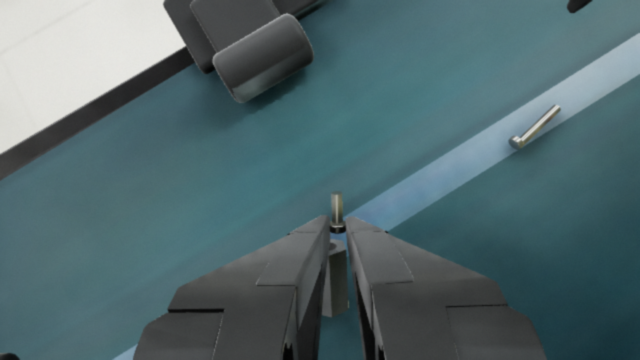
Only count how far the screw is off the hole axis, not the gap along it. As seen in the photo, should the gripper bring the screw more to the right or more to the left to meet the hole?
It should bring it more to the left.
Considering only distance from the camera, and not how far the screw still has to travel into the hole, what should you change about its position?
Move it farther from the camera
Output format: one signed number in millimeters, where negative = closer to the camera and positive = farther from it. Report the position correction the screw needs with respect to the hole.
8.3
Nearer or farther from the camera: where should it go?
farther
